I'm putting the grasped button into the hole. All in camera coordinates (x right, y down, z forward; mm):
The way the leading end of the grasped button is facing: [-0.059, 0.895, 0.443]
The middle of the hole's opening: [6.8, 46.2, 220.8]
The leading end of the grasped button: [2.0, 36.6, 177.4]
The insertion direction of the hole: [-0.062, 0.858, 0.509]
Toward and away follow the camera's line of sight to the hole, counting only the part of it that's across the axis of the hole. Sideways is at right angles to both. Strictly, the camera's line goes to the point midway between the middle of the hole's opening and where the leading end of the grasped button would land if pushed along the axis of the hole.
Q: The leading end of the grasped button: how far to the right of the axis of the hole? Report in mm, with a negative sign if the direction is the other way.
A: -4
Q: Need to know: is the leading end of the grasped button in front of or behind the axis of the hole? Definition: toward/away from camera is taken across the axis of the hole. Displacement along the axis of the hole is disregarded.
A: In front
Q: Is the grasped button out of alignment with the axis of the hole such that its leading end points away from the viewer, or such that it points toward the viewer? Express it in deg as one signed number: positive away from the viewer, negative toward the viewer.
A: -4
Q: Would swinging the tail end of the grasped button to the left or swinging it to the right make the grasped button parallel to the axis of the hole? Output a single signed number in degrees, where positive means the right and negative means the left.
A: 1
